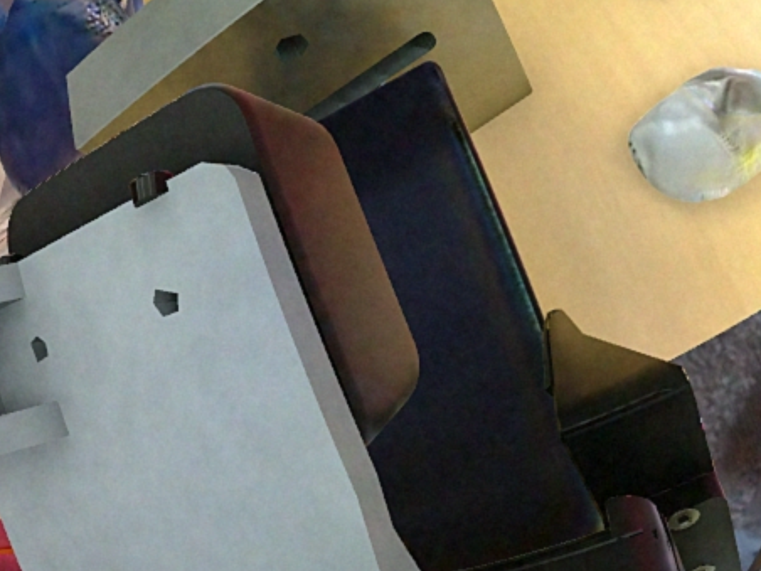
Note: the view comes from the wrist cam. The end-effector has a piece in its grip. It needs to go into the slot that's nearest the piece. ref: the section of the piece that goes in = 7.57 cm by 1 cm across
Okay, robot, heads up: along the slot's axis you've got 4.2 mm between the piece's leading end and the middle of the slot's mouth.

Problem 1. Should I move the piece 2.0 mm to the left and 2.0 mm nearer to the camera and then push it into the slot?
Not yet. That move goes the wrong way. Tilt the piece's tail end 9 deg to the right and 9 deg further from the camera, pivoting on its leading end. Shift the piece 2.0 mm to the right and 2.0 mm nearer to the camera. Then slide it straight in.

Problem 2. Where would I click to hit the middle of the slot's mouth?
(345, 96)

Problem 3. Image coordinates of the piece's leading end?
(346, 110)

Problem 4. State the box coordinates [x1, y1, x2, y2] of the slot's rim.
[258, 34, 434, 155]

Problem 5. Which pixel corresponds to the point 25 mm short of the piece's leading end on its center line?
(360, 163)

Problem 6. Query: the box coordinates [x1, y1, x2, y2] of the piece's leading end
[259, 55, 439, 160]

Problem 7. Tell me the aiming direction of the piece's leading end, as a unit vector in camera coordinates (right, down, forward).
[-0.21, -0.74, 0.64]

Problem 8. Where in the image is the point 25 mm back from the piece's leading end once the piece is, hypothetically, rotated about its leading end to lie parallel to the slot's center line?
(374, 164)

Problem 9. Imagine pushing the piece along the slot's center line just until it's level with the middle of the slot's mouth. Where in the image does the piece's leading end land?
(342, 101)
